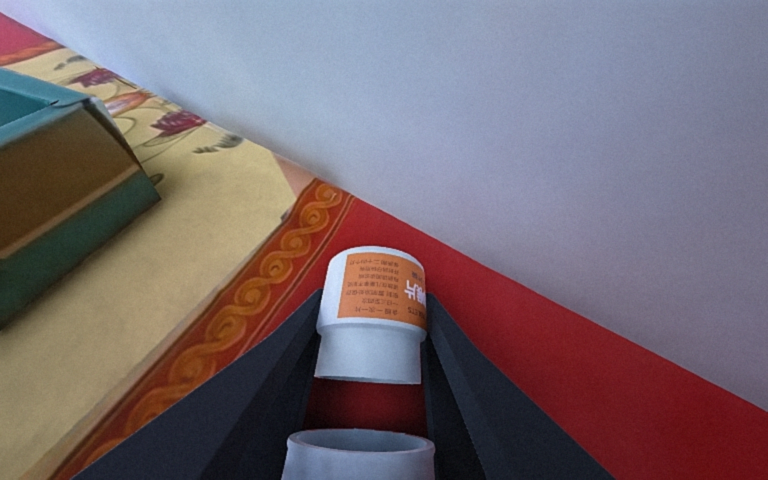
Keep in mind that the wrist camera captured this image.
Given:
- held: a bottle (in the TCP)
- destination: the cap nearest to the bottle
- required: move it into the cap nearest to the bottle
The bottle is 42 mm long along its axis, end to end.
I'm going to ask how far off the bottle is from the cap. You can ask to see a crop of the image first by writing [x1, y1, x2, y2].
[210, 220, 470, 480]
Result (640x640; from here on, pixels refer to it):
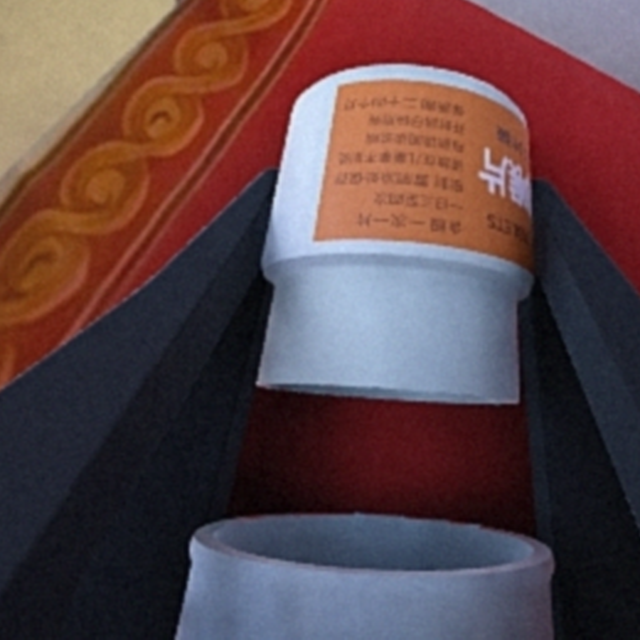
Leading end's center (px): (388, 394)
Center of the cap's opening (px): (375, 536)
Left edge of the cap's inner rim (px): (217, 528)
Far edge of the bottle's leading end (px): (388, 399)
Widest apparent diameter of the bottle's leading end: 263 px
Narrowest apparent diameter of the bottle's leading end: 12 px
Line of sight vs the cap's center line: 83°
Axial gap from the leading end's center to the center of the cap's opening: 14.9 mm
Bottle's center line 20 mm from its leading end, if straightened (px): (399, 246)
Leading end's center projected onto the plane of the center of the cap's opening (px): (378, 534)
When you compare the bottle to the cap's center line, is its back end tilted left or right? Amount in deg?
0°
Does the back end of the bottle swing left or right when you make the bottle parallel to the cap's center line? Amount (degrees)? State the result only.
0°
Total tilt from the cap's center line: 0°
